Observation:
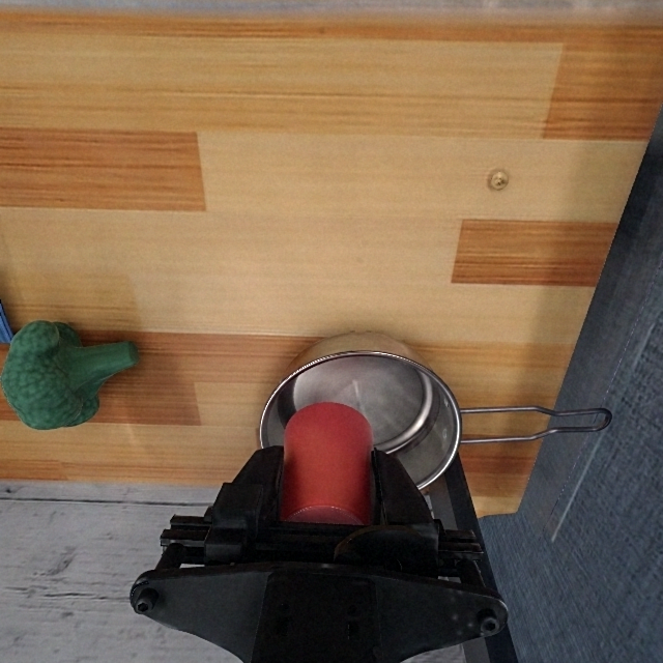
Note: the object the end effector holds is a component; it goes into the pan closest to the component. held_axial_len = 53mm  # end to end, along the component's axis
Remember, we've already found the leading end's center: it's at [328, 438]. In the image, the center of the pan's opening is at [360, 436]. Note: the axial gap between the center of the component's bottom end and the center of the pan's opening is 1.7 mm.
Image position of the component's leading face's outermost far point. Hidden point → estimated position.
[329, 471]
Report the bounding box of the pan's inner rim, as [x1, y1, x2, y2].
[266, 357, 454, 498]
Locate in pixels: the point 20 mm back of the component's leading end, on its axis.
[327, 469]
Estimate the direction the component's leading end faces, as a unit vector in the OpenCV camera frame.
[0.03, -0.45, 0.90]
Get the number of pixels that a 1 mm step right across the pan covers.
2.1
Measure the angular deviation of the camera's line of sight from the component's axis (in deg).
41°
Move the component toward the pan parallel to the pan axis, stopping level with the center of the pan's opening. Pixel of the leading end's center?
[328, 435]
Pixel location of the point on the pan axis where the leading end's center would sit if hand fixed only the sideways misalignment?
[360, 438]
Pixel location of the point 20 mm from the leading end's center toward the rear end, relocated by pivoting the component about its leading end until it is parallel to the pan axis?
[327, 471]
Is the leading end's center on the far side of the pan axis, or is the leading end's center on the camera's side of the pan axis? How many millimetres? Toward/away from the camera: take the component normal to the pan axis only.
0 mm
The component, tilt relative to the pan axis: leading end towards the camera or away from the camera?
Away
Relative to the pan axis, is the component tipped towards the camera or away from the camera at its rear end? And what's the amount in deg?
Towards, 2°
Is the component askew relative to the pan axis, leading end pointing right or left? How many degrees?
0°
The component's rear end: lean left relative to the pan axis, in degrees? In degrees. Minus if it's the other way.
0
